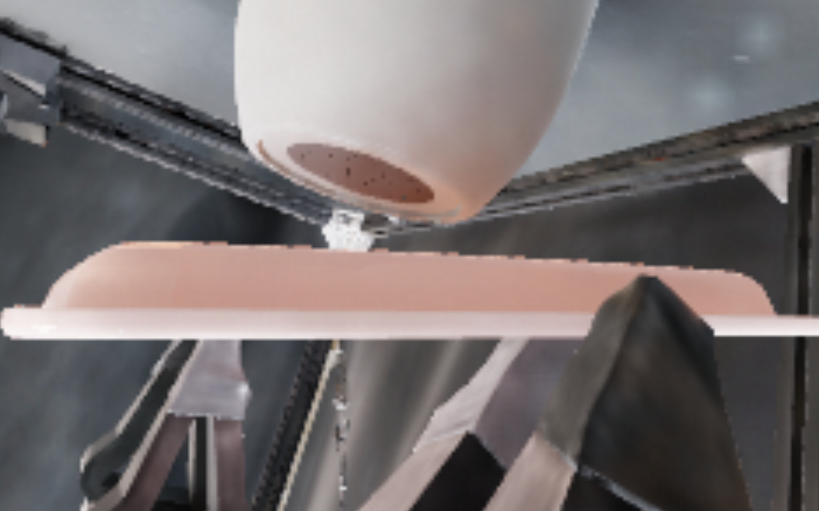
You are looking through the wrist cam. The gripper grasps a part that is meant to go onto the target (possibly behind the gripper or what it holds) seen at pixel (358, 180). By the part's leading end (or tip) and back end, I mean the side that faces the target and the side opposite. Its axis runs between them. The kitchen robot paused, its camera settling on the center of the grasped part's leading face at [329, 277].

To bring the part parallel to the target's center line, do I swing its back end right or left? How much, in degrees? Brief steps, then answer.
Leading end at [329, 277]
10 mm back along its center line: [327, 316]
If it were straight, that would be at [317, 314]
The difference has a component of 10.0 px right
At about 3.72 px/mm, that's 10.0 / 3.72 = 2.7 mm
Its back end leans asin(2.7 / 10) = 16° that way, so its leading end points left
Final answer: 16° left

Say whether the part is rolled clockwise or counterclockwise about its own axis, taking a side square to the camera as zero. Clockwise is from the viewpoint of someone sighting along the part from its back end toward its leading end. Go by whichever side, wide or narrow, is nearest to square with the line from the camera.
Clockwise

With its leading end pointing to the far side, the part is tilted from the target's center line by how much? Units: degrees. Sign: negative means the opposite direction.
-4
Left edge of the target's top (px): [241, 142]
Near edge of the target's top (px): [369, 147]
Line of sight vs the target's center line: 76°
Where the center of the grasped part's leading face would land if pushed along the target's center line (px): [365, 171]
